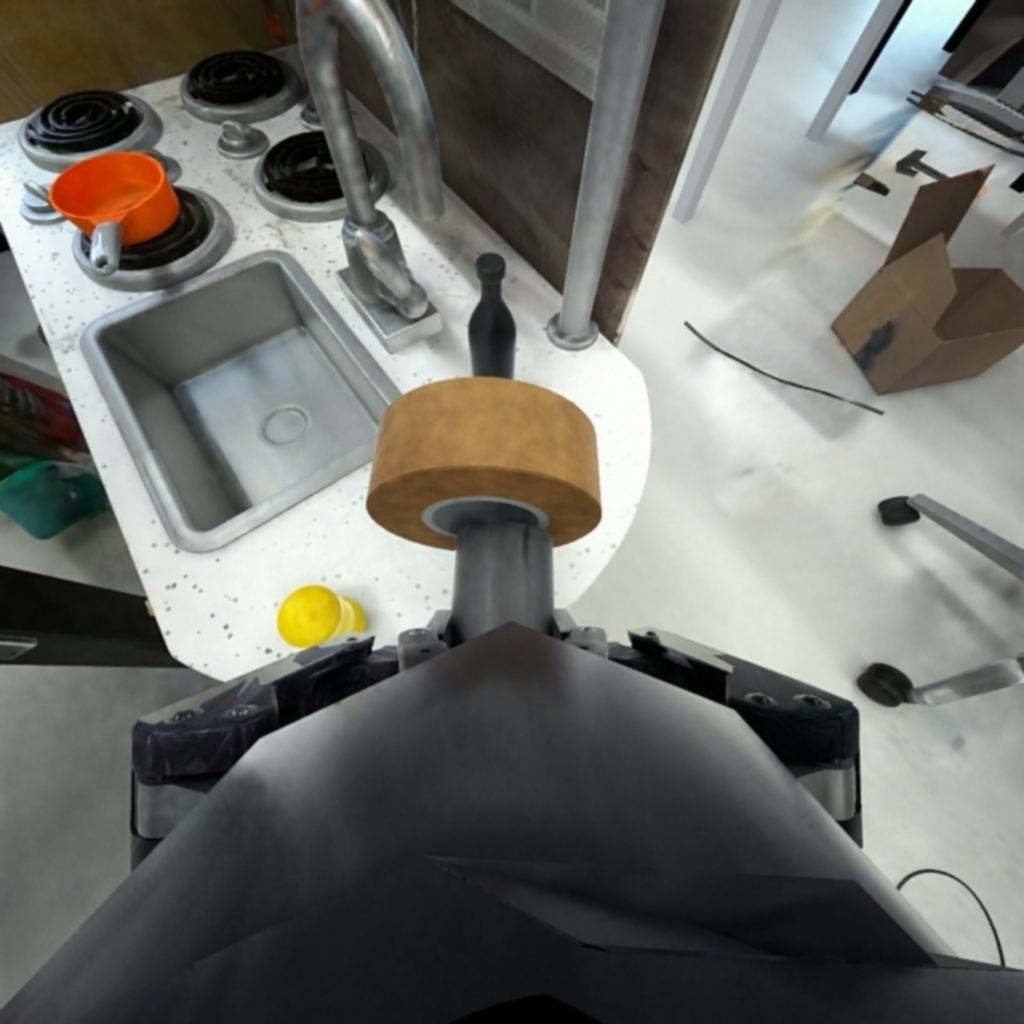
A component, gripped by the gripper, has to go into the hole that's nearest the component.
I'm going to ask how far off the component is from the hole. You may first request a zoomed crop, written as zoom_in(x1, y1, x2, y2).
zoom_in(370, 440, 610, 680)
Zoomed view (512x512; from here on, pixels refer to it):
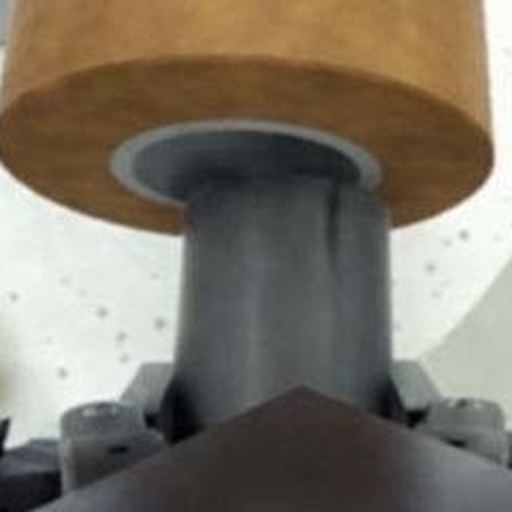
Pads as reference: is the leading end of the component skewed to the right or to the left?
Right
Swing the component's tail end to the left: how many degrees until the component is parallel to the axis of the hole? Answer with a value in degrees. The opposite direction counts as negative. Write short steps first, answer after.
Leading end at (287, 210)
30 mm back along its center line: (284, 352)
If it were straight, that would be at (283, 352)
The difference has a component of 0.5 px to the right
At about 5.01 px/mm, that's 0.5 / 5.01 = 0.1 mm
Its tail end leans asin(0.1 / 30) = 0° that way
Answer: 0
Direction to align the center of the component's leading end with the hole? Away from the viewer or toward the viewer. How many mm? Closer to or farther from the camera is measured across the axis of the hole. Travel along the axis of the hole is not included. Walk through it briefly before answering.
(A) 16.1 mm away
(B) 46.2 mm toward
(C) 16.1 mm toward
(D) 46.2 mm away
Leading end at (287, 210), hole at (246, 175)
Gap along the axis ≈ 1.5 mm
Pushed straight in, it lands at (287, 203)
Its miss has a component of 26.7 px away from the viewer
Scale that way ≈ 1.66 px/mm
Offset = 26.7 / 1.66 = 16.1 mm
Answer: C
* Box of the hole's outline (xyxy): [132, 129, 360, 211]
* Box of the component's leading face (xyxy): [184, 173, 389, 239]
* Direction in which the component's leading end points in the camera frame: [0.01, -0.92, 0.38]
